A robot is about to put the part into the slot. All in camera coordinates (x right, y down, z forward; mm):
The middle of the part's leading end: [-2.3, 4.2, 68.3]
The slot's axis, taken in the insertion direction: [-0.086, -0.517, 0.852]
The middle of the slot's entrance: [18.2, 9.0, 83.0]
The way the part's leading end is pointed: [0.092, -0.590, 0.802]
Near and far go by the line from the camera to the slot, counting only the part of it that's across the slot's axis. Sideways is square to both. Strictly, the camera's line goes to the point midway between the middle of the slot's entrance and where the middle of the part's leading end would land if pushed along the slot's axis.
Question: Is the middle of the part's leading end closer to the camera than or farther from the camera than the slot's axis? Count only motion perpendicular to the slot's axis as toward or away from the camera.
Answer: Closer

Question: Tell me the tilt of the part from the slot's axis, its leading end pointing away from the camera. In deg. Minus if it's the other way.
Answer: -2

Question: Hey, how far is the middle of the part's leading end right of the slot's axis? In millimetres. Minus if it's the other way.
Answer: -17.1

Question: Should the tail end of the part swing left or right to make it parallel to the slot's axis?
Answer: Right
